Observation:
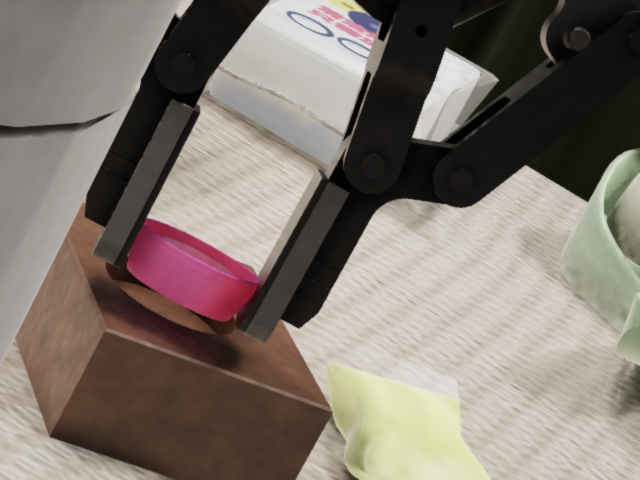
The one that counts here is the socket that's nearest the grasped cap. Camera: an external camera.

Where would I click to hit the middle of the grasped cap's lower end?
(177, 293)
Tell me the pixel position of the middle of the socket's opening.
(171, 294)
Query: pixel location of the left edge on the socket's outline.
(106, 260)
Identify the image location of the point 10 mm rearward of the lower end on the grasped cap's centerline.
(199, 253)
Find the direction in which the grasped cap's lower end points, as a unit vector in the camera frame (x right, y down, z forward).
[-0.48, 0.87, 0.11]
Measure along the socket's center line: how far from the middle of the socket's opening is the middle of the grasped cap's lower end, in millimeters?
6.8 mm
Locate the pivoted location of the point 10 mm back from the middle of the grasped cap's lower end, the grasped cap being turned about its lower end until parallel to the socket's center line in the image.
(198, 254)
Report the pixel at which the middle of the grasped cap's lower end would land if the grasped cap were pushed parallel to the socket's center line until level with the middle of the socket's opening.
(163, 319)
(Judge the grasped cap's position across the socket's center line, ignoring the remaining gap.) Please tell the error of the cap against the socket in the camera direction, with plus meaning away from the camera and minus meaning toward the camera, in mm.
-17.7 mm
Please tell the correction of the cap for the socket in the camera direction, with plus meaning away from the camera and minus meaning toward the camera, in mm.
+17.7 mm
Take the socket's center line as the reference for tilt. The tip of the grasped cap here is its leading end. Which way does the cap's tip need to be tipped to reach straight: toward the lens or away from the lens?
Away from the lens, by 9°.
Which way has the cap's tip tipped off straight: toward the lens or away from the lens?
Toward the lens, by 9°.
